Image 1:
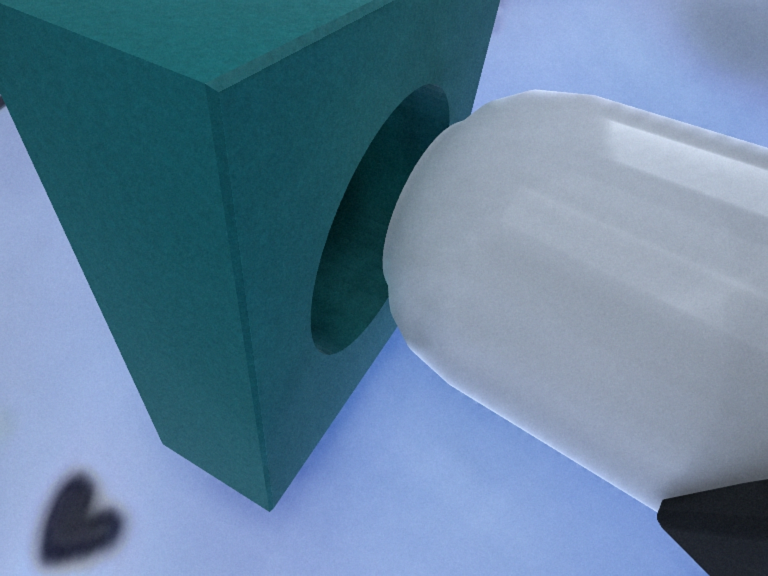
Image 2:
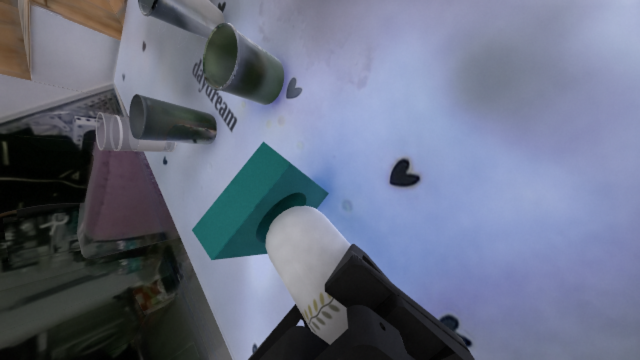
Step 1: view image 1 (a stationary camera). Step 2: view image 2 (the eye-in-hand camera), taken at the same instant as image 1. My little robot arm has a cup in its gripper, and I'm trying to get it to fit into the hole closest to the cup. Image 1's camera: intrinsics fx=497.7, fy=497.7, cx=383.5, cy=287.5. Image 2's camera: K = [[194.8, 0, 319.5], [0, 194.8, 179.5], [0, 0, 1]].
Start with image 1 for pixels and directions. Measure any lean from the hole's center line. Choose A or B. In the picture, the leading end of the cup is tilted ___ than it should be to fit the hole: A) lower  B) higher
B
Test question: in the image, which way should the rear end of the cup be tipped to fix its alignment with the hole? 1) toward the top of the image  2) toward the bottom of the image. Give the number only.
1
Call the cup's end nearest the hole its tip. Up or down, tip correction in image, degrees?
Down 2°
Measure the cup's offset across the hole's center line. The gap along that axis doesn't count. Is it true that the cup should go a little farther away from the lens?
Yes
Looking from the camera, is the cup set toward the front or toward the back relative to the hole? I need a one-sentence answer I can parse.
It is set toward the front.
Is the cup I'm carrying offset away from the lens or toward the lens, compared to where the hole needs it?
It's offset toward the lens.
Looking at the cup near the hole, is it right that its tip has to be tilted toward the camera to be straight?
Yes
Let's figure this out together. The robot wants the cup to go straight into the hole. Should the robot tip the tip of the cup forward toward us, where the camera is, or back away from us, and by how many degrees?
Forward toward us, 7 degrees.
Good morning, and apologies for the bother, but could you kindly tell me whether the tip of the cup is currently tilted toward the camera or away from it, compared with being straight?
Away
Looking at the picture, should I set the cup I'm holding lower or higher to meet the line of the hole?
lower
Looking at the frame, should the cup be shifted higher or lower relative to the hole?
Lower
